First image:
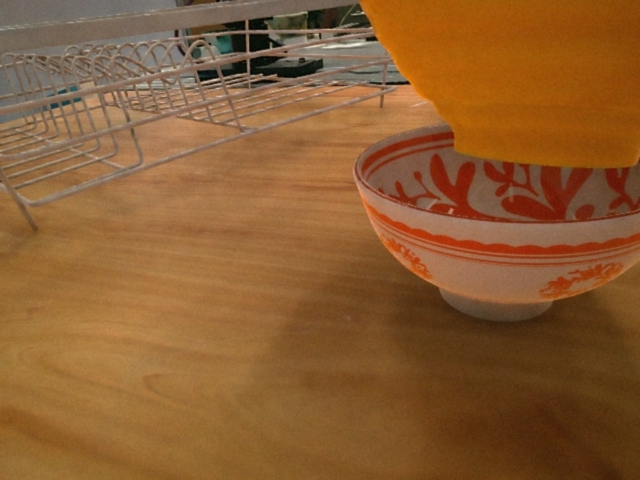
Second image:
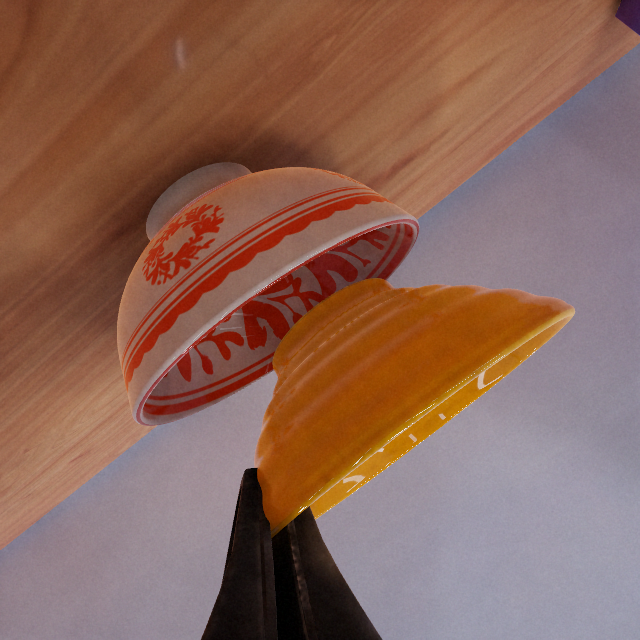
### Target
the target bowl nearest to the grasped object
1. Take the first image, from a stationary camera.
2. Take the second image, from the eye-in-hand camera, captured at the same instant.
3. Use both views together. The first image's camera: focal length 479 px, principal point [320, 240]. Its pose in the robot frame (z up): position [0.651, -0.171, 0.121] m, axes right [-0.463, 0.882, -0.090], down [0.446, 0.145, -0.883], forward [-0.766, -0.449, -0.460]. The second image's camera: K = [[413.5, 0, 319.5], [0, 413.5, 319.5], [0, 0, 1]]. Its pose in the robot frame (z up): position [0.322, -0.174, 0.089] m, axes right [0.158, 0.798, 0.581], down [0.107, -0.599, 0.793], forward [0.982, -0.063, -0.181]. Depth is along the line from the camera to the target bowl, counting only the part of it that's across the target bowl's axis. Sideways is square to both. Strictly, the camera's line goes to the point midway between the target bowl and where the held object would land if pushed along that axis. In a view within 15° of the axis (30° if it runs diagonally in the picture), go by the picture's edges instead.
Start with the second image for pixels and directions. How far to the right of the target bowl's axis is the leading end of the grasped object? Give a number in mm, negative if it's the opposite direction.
13.6

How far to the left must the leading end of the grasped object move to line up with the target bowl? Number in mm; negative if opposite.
13.6

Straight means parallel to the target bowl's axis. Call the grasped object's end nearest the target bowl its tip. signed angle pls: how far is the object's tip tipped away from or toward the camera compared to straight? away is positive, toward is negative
+12°

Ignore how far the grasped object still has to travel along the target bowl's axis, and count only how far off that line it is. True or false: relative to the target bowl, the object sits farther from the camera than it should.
True

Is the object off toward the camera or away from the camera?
away from the camera
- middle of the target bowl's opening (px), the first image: [506, 157]
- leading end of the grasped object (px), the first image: [539, 154]
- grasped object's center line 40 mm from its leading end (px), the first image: [561, 24]
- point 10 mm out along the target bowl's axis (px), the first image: [508, 131]
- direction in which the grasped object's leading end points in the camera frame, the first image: [-0.04, 0.95, 0.30]
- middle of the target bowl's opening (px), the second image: [290, 331]
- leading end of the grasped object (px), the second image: [333, 329]
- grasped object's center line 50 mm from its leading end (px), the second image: [416, 437]
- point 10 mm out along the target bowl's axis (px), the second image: [306, 353]
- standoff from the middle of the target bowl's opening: 6.7 mm
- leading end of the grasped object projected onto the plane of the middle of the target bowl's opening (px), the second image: [323, 315]
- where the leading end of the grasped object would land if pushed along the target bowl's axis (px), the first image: [537, 173]

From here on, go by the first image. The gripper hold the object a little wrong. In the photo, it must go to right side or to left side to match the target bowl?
Left side

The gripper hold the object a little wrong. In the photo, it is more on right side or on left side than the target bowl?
Right side
